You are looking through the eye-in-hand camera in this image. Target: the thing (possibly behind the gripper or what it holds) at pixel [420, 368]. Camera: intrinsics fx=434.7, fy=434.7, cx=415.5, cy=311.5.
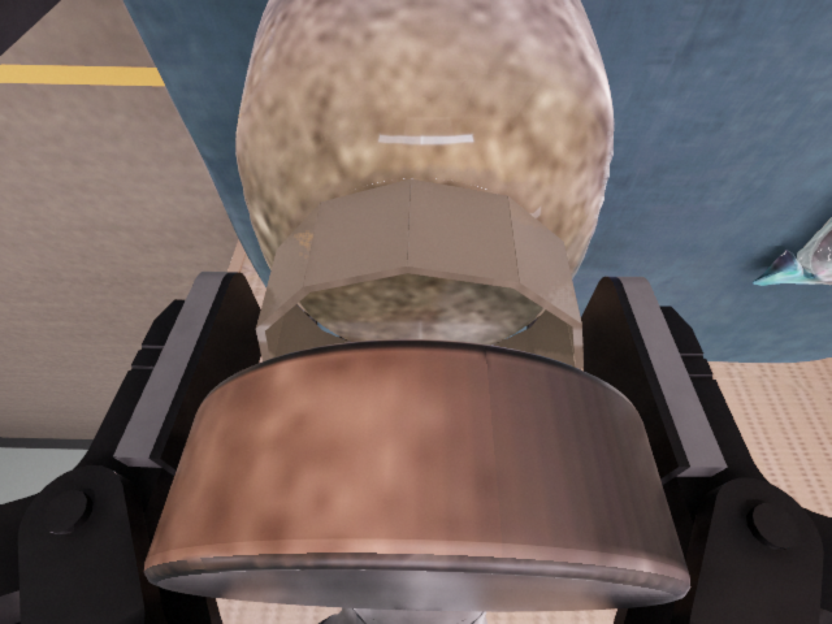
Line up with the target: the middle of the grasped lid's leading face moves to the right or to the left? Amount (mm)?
0.0 mm
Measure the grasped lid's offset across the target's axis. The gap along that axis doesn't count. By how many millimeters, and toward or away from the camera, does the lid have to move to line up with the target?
3.0 mm away from the camera.
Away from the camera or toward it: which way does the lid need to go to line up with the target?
away
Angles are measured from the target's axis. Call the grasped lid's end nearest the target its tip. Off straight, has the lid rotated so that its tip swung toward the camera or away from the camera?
Away from the camera
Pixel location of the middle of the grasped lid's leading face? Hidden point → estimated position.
[418, 447]
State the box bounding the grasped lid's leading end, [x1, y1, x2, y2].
[199, 333, 639, 498]
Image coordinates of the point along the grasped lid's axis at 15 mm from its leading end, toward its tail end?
[415, 553]
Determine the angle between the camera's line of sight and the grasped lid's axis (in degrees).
71
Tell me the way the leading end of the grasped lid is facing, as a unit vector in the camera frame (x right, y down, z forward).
[0.02, -0.80, 0.60]
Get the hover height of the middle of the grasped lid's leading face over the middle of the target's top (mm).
15.2
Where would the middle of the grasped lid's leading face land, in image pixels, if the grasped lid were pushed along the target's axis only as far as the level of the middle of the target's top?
[419, 361]
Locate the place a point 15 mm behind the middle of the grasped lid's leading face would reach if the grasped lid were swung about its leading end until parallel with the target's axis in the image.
[415, 554]
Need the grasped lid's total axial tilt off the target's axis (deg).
3
